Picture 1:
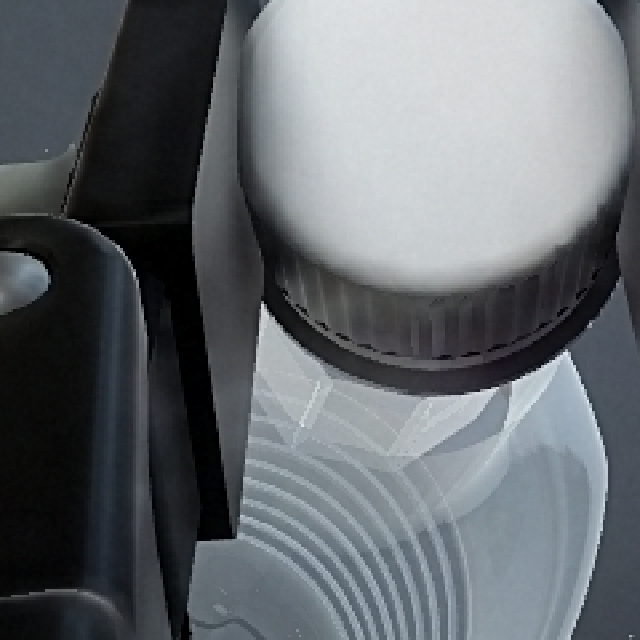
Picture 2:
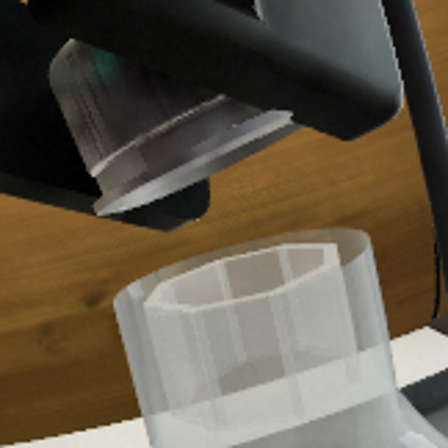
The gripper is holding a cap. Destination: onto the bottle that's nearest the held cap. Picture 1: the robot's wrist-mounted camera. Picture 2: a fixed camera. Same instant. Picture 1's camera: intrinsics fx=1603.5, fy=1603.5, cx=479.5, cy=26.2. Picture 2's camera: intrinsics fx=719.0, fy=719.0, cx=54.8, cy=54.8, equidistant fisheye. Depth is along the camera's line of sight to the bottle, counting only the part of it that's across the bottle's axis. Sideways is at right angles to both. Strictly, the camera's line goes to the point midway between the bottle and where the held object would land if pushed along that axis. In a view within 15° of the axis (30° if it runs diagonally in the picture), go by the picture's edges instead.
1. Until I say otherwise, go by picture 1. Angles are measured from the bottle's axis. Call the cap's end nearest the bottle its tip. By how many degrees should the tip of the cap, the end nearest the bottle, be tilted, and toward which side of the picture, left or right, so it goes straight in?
11° to the left
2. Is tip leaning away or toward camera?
away
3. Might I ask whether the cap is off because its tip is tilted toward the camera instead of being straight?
No
